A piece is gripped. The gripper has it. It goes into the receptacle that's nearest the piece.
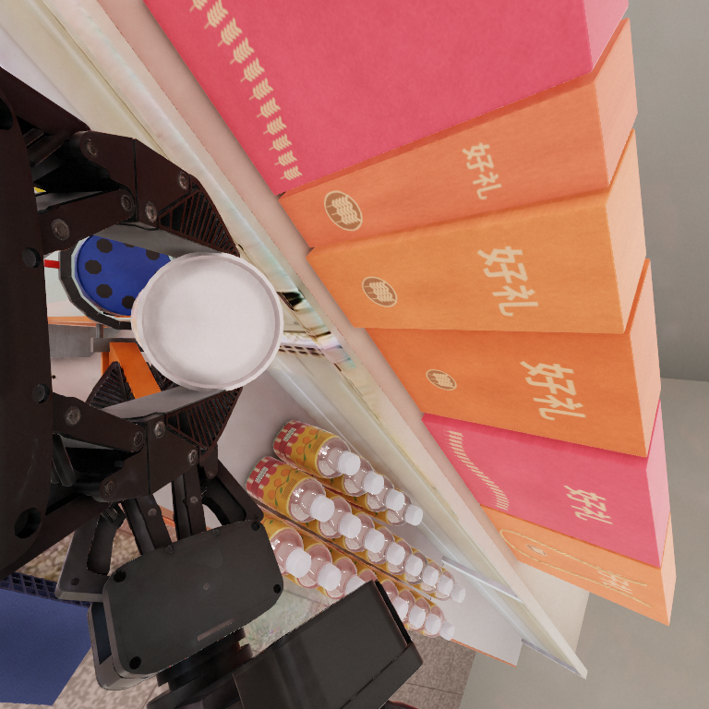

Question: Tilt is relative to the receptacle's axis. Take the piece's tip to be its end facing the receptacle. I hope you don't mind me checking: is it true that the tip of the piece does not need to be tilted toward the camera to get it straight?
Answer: No

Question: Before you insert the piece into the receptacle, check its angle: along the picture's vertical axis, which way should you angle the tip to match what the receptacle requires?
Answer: Up

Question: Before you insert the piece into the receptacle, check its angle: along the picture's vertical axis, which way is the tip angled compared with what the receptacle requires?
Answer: Down

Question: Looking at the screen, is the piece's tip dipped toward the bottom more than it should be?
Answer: Yes

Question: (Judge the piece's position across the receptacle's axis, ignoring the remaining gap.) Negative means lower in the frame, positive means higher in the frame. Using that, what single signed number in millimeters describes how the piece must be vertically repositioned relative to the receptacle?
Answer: +35.3 mm

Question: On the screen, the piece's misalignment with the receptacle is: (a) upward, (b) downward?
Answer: (b) downward

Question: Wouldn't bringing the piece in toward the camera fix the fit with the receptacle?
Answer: Yes

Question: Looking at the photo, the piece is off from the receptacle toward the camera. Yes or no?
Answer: No
